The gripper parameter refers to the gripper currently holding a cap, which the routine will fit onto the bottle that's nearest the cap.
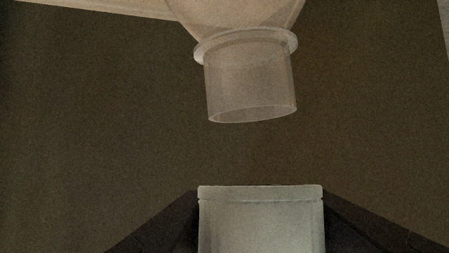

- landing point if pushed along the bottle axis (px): [251, 113]
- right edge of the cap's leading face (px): [321, 184]

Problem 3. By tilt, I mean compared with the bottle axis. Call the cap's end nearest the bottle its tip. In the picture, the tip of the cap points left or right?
right

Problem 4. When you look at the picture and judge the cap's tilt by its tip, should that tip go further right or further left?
The tip should go further left.
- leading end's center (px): [258, 185]
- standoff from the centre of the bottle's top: 19 mm
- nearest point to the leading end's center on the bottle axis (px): [260, 184]
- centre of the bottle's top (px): [252, 115]
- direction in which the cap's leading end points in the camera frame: [-0.01, -0.99, 0.15]

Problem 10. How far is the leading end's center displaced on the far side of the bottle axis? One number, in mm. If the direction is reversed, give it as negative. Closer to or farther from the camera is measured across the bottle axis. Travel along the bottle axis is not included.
-3
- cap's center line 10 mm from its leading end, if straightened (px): [263, 223]
